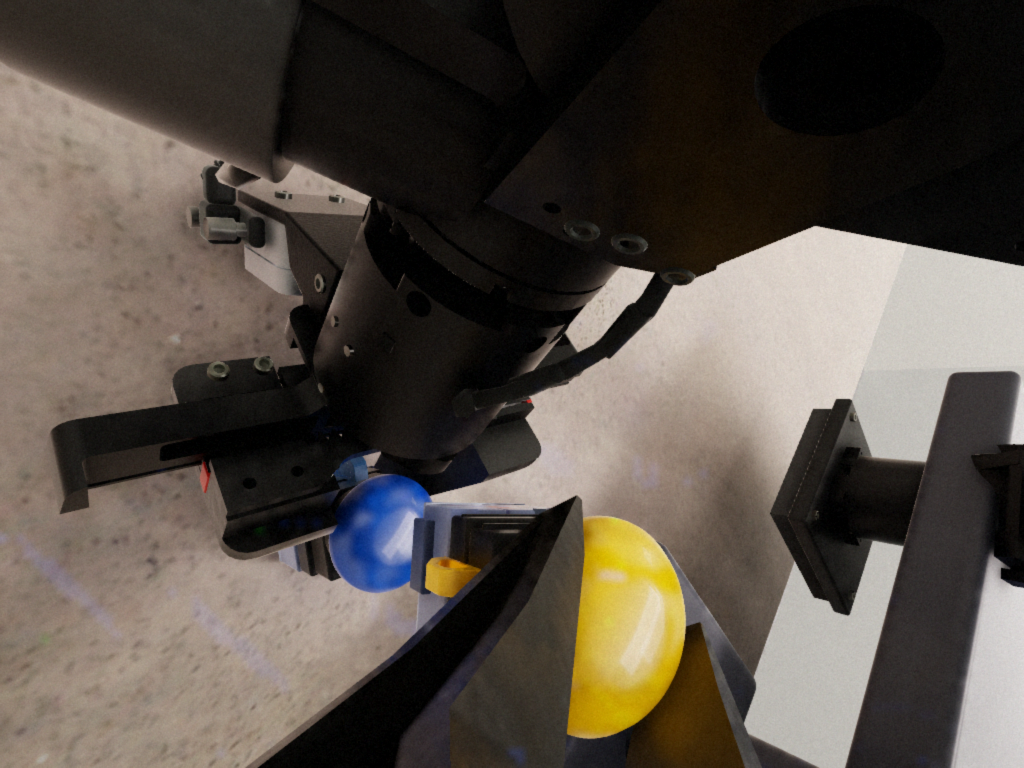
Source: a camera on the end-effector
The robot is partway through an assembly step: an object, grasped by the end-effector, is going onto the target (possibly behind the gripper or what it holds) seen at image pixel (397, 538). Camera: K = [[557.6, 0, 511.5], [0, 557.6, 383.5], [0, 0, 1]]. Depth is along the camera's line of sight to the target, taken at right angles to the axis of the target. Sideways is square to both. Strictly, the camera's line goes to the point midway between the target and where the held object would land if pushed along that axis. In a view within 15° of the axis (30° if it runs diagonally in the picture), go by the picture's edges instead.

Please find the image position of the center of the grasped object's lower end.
(468, 569)
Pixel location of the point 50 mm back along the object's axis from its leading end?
(564, 606)
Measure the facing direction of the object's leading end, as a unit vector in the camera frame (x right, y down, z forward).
[-0.49, 0.13, 0.86]
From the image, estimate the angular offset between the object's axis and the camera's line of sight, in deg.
27°
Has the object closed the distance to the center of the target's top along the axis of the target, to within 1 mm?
No
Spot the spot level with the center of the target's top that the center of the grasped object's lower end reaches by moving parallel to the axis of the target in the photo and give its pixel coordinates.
(405, 544)
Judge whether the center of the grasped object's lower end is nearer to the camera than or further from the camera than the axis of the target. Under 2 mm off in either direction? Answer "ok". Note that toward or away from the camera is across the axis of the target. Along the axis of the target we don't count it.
Further
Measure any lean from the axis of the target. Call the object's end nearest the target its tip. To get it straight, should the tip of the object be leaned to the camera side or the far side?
Lean it 13° to the camera side.
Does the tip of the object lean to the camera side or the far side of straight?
It leans to the far side, by 13°.
